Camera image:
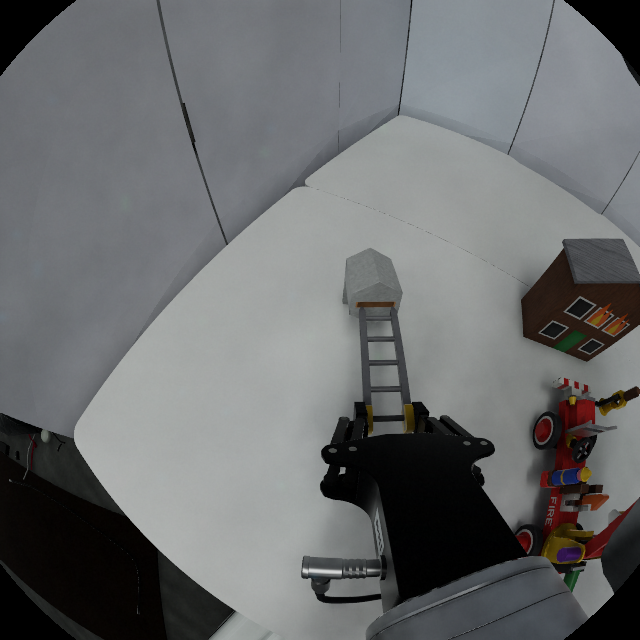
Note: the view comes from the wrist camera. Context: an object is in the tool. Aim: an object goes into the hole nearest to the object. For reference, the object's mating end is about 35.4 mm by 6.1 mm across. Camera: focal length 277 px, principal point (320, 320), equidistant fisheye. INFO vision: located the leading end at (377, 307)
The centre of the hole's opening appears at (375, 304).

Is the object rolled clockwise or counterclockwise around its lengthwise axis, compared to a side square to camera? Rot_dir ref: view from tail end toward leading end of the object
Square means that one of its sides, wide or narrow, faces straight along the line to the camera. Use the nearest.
clockwise

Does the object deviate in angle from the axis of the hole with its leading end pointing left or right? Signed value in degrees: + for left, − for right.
-4

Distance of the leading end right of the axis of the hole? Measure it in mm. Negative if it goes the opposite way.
1

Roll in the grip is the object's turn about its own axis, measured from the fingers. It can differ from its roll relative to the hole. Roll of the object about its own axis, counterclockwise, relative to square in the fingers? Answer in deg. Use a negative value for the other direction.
2

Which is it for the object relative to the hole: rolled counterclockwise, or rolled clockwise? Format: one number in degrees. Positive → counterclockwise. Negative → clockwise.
3

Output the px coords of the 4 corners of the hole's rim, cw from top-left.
(357, 302), (394, 301), (393, 306), (357, 307)

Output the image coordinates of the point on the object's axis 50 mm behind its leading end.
(382, 350)

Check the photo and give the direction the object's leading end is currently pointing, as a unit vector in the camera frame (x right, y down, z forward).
[0.05, -0.75, 0.66]

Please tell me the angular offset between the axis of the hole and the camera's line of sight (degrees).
45°

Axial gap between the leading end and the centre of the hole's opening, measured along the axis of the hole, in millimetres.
7 mm

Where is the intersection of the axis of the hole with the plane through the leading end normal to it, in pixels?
(376, 309)

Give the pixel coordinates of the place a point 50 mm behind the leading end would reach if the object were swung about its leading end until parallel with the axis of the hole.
(385, 349)

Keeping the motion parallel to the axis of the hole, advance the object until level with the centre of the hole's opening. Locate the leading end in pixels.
(375, 301)
